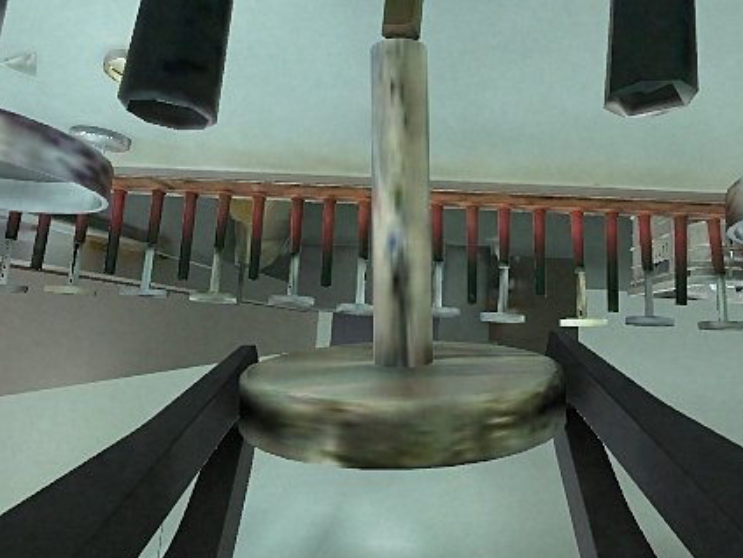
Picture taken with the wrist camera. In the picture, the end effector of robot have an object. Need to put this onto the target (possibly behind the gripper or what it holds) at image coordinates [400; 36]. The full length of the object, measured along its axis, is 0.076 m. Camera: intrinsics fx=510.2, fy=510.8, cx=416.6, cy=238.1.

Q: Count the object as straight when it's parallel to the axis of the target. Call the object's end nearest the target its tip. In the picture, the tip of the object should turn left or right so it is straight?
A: right
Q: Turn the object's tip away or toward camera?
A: away
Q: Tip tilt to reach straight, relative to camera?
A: 6° away from the camera.
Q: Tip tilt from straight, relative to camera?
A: 6° toward the camera.
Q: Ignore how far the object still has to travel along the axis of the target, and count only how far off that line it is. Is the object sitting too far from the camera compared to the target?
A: Yes
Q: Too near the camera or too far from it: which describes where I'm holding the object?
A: Too far from it.
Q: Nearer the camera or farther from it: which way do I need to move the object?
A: Nearer the camera.
